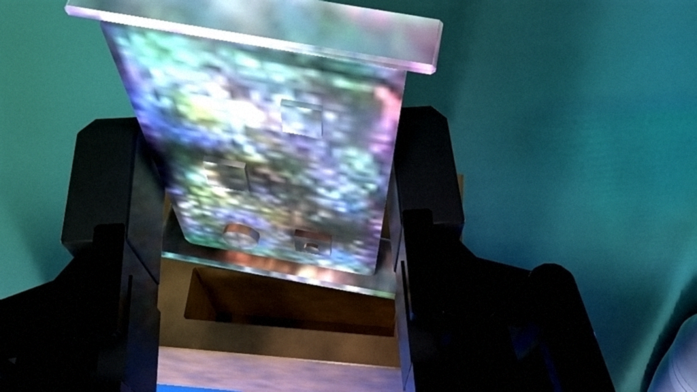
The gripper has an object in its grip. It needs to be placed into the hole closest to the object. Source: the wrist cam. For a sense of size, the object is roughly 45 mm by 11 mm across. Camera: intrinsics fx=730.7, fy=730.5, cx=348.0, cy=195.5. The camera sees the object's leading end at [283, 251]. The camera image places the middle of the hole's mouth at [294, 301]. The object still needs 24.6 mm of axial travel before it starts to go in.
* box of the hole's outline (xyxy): [183, 266, 403, 337]
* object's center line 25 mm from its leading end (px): [275, 185]
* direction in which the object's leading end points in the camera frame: [-0.03, 0.47, 0.88]
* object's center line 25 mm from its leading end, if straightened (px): [270, 189]
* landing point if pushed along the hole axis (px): [291, 294]
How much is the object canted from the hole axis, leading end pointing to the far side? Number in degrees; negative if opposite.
-1.3
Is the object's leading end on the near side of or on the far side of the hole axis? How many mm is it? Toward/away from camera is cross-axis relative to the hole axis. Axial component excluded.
2 mm to the far side
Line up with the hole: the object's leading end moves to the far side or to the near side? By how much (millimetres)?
2 mm to the near side
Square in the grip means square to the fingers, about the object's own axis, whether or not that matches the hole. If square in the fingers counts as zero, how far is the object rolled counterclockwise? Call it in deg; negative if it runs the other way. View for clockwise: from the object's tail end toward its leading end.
-13.9
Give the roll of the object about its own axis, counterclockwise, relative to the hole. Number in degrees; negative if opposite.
-5.4
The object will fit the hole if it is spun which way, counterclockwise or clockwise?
counterclockwise
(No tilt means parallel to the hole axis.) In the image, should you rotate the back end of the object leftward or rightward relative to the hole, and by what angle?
Leftward, 1.7°
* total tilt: 2.2°
